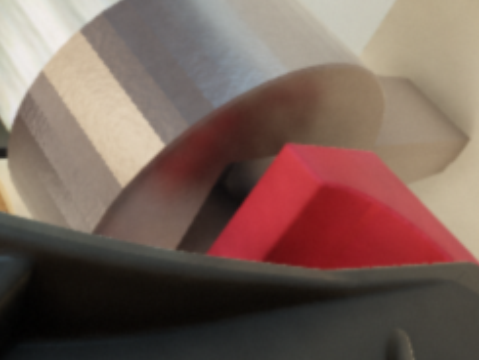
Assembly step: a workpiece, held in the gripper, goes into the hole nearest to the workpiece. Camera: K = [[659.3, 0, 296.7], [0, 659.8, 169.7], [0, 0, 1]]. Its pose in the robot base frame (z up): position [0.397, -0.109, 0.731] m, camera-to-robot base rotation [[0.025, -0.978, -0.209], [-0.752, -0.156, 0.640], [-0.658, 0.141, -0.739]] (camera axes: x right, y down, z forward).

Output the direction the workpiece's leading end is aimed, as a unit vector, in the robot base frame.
[0.55, 0.83, -0.05]
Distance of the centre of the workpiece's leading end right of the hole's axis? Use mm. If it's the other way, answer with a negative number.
+6.9
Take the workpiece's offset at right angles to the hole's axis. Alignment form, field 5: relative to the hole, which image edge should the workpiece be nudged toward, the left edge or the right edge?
Left edge
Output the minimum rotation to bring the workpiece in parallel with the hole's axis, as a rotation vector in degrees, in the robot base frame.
[2, -2, -3]
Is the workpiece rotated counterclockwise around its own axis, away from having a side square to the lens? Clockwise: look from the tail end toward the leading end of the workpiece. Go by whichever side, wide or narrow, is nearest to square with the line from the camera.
yes
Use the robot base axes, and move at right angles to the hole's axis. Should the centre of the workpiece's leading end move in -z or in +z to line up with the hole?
-z
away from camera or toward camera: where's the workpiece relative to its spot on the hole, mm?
toward camera, 9.1 mm
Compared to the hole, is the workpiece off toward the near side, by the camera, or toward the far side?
Toward the near side, 9.1 mm.
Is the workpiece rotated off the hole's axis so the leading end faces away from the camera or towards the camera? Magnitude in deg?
4 degrees away
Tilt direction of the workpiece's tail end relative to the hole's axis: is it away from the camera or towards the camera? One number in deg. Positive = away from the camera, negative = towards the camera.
-4
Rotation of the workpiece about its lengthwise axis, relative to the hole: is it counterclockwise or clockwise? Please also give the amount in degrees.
9 degrees clockwise
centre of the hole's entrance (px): [248, 205]
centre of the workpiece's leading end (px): [289, 202]
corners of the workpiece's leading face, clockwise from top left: [284, 140], [372, 149], [292, 249], [197, 261]
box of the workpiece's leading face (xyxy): [197, 140, 372, 261]
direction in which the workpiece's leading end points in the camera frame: [-0.58, -0.68, 0.45]
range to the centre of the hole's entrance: 14.1 cm
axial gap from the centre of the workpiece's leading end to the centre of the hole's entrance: 8.8 mm
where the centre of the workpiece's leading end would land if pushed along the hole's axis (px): [263, 170]
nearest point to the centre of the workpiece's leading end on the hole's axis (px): [272, 236]
